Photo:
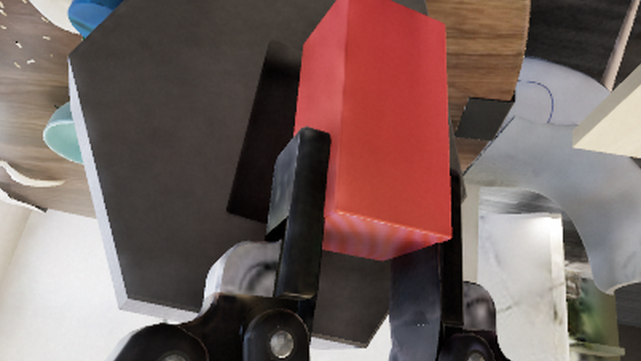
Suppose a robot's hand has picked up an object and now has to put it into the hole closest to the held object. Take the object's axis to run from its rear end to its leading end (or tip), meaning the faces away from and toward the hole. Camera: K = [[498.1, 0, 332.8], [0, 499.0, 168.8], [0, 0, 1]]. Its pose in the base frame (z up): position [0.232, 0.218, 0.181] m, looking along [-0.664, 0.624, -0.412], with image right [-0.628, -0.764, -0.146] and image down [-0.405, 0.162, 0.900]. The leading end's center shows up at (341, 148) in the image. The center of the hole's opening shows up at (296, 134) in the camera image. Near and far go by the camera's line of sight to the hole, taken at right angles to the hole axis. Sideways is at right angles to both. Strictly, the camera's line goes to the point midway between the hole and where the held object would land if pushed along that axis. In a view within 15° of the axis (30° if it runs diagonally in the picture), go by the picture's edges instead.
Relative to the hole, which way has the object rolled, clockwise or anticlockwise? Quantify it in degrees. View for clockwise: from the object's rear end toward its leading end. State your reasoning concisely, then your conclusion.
Across its leading end, its midline runs from (292, 134) to (385, 160)
Matched to the hole, that would run from (293, 130) to (385, 164)
So it's rolled about 5° anticlockwise
Answer: anticlockwise, 5 degrees
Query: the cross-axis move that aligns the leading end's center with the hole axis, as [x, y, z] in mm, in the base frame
[7.0, 3.3, -9.9]
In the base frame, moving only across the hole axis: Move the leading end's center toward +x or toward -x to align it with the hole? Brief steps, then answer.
Move toward the bottom of the picture ≈ -11.8 mm, along [-0.76, -0.36, 0.54]
Move away from the viewer ≈ 4.2 mm, along [-0.49, -0.23, -0.84]
x: -11.8 × -0.76 + 4.2 × -0.49 = 6.9 mm
Answer: +x
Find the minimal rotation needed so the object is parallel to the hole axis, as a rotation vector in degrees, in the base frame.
[-1, 0, 1]
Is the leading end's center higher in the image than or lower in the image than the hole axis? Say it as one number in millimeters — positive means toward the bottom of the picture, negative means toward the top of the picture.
11.8
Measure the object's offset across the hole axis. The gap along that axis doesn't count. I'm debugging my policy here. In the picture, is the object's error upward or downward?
Downward
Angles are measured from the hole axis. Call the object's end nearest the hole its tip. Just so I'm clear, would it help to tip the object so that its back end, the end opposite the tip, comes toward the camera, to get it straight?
Yes
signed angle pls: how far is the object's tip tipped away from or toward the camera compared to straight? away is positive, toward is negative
-2°
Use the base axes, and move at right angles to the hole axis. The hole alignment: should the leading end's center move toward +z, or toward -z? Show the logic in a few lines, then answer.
Move toward the bottom of the picture ≈ -11.8 mm, along [-0.76, -0.36, 0.54]
Move away from the viewer ≈ 4.2 mm, along [-0.49, -0.23, -0.84]
z: -11.8 × 0.54 + 4.2 × -0.84 = -9.9 mm
Answer: -z
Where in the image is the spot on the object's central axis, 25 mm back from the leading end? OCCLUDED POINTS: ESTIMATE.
(389, 110)
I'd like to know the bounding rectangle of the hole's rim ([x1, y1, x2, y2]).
[225, 38, 353, 241]
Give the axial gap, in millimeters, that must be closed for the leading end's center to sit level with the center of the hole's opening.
19.6 mm
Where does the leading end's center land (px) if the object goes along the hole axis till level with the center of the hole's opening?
(313, 170)
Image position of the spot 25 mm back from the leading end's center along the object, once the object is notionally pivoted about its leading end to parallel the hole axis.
(387, 111)
